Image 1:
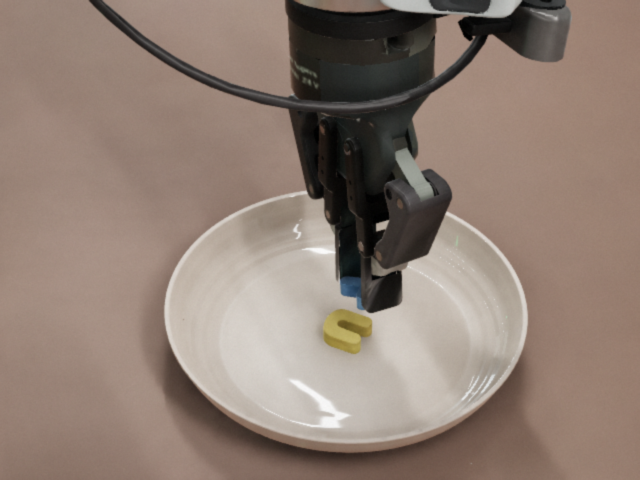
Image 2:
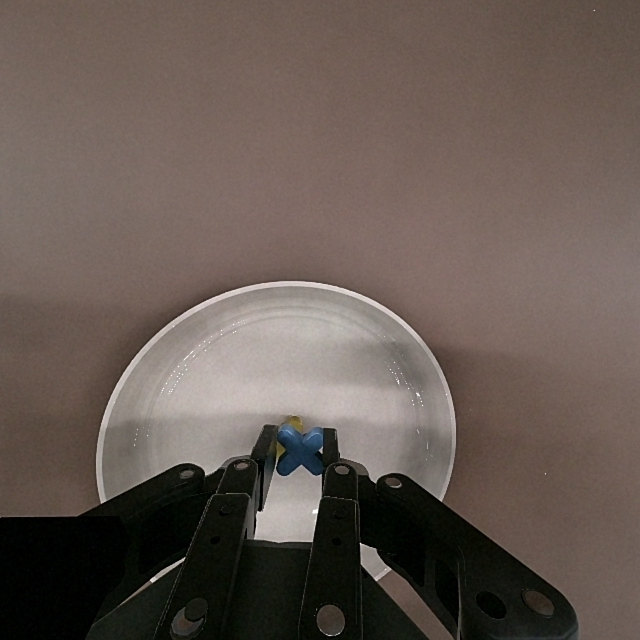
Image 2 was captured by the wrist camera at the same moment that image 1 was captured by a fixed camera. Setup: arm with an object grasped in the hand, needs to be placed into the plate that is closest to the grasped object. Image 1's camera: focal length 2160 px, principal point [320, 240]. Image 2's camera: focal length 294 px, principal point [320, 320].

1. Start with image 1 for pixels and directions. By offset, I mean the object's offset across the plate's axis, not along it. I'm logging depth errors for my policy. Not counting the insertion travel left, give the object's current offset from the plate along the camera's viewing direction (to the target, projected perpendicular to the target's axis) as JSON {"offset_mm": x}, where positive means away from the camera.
{"offset_mm": 3}
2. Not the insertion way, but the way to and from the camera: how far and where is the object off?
3 mm too far from the camera
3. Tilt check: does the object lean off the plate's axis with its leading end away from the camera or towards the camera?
Towards
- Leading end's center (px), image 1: [368, 295]
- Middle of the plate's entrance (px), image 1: [346, 308]
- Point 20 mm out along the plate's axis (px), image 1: [346, 281]
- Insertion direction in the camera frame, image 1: [-0.01, 0.74, 0.67]
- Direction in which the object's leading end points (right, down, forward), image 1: [0.05, 0.84, 0.54]
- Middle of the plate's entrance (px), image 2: [294, 459]
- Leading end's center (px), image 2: [302, 446]
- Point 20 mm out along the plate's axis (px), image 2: [297, 482]
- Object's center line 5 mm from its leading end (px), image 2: [301, 451]
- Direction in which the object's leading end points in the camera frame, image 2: [0.02, -0.08, 1.00]
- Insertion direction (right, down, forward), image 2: [-0.16, -0.11, 0.98]
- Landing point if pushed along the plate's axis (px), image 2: [300, 438]
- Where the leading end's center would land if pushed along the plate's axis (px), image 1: [368, 305]
